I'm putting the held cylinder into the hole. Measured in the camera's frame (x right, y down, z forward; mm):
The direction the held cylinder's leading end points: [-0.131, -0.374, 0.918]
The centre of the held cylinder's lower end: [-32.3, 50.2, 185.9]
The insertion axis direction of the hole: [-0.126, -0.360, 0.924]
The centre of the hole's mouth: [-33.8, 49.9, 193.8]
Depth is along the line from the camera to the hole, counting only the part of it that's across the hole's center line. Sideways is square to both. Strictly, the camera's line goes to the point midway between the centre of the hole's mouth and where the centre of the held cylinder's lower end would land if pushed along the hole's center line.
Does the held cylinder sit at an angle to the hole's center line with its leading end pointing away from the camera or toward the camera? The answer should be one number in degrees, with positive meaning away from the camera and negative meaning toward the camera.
-0.9
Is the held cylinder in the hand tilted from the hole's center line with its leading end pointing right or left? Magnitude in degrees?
left, 0.3 degrees
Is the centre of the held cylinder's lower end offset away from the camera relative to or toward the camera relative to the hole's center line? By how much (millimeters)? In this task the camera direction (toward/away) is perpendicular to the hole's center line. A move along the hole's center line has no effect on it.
toward, 2.6 mm
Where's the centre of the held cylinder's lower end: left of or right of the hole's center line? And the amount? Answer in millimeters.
right, 0.2 mm
